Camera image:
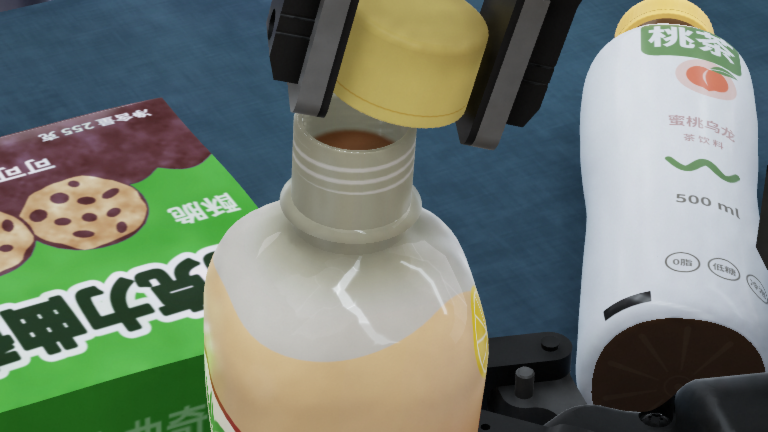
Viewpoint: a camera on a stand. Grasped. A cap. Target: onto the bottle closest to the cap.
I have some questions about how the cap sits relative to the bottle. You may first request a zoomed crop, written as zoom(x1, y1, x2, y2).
zoom(230, 0, 600, 370)
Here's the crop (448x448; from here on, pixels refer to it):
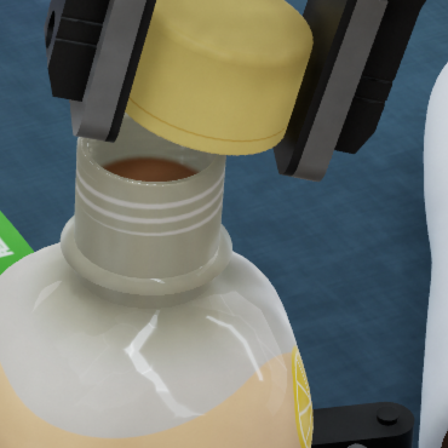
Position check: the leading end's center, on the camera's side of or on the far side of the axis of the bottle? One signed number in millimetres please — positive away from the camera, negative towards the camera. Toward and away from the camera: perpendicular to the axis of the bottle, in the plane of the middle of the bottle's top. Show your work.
Leading end at (198, 107), bottle at (151, 144)
Gap along the axis ≈ 8.5 mm
Pushed straight on, it lands at (196, 148)
Its miss has a component of 2.0 px towards the camera
Scale that way ≈ 3.14 px/mm
Offset = 2.0 / 3.14 = 0.6 mm
=> -0.6
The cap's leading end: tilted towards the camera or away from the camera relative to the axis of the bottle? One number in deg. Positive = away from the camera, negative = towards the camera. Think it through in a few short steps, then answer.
If it were straight, the cap would be seen about 58° from end-on
It's seen about 62° from end-on
Its rear end leans 62 - 58 = 4° away from the camera, so its leading end points towards the camera
=> -4
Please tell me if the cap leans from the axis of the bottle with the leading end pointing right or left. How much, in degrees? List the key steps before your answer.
Leading end at (198, 107)
10 mm back along its center line: (214, 56)
If it were straight, that would be at (201, 56)
The difference has a component of 12.8 px right
At about 5.94 px/mm, that's 12.8 / 5.94 = 2.2 mm
Its rear end leans asin(2.2 / 10) = 13° that way, so its leading end points left
=> 13° left
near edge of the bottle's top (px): (149, 186)
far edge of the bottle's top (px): (154, 104)
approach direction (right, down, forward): [-0.05, 0.82, 0.57]
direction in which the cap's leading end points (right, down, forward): [-0.26, 0.82, 0.51]
